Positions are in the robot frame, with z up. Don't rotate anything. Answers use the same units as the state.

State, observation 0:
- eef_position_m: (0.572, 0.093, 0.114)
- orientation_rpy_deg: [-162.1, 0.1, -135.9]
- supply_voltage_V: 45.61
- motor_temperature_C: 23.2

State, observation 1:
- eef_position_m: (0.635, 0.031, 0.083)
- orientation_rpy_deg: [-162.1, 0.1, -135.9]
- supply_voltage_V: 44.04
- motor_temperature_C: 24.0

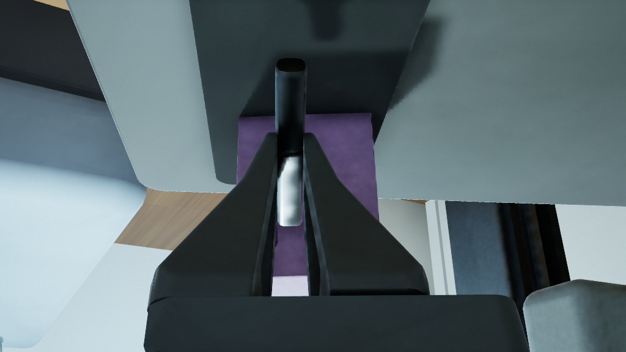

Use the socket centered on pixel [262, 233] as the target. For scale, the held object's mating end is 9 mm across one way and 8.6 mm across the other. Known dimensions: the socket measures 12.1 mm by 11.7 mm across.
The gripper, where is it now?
(0.635, 0.031, 0.083)

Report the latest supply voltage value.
44.04 V

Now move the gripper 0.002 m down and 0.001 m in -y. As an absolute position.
(0.635, 0.030, 0.081)
